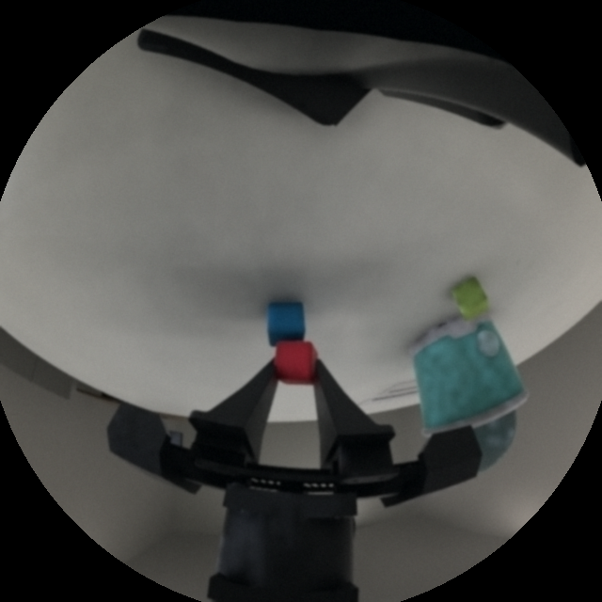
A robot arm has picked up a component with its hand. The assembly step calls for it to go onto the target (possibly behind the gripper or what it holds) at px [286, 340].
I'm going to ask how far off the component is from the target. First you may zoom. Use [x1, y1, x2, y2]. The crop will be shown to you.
[250, 290, 350, 390]
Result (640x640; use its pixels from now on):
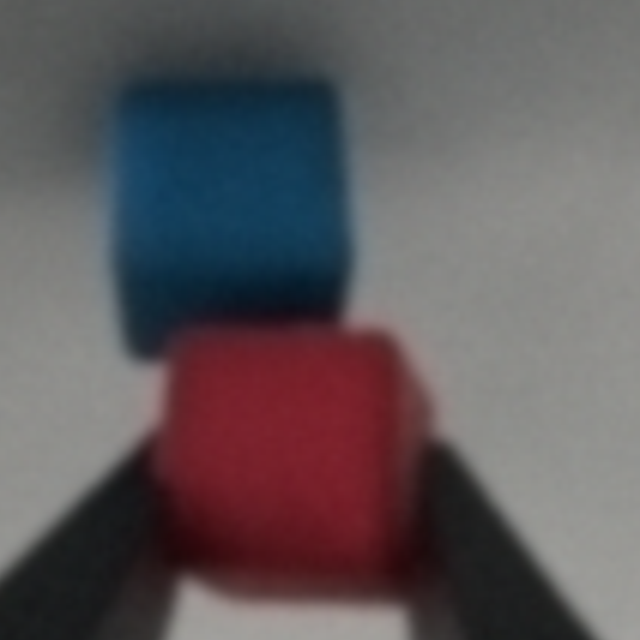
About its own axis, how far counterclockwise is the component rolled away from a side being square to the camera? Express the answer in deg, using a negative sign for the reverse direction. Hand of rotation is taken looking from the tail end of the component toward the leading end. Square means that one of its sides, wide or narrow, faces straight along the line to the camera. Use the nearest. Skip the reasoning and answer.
16.0
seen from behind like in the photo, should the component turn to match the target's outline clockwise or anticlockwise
clockwise
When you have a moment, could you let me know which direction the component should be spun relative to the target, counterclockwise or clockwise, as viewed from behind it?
Clockwise
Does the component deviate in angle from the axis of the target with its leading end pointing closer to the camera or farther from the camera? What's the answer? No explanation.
closer
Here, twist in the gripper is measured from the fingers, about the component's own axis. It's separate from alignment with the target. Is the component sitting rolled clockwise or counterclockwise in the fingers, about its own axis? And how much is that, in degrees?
counterclockwise, 15.3°
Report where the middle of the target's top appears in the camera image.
(233, 325)
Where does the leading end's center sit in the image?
(309, 361)
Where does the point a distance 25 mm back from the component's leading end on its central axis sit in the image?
(292, 580)
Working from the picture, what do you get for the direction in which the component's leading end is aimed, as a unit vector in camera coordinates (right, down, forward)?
[0.07, -0.86, 0.50]
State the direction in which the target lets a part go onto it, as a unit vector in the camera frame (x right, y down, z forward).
[-0.06, -0.81, 0.58]
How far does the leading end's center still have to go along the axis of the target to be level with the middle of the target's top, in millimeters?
5 mm
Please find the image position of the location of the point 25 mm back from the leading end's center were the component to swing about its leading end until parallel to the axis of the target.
(323, 576)
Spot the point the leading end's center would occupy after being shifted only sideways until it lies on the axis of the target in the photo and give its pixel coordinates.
(234, 363)
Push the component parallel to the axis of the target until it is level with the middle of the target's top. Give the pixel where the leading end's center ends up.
(307, 323)
